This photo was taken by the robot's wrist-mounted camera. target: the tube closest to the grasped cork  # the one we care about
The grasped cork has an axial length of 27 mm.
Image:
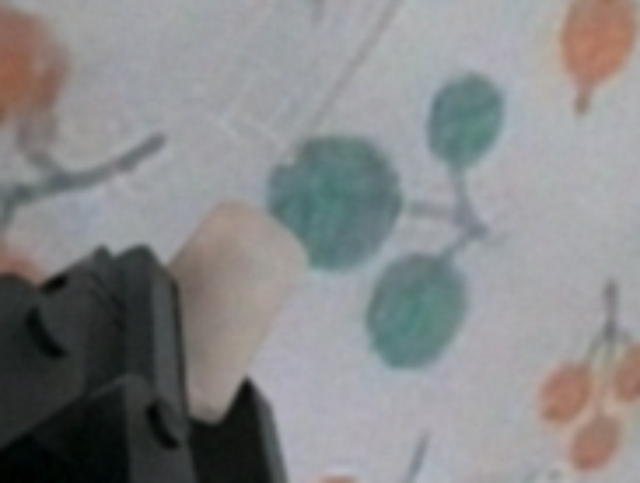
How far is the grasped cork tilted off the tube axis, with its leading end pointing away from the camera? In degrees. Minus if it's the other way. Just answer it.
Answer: 16
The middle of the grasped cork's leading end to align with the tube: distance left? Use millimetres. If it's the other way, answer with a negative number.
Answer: 11.4
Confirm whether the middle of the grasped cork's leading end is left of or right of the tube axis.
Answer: Right
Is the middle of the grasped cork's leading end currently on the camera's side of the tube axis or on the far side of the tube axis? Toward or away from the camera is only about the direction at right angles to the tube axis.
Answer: Camera's side
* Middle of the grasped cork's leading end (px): (261, 233)
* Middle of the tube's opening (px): (240, 130)
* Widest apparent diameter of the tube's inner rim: 111 px
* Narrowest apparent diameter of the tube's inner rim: 21 px
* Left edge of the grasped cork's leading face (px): (216, 202)
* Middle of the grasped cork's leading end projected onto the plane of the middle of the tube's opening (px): (310, 161)
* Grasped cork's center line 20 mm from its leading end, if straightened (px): (184, 347)
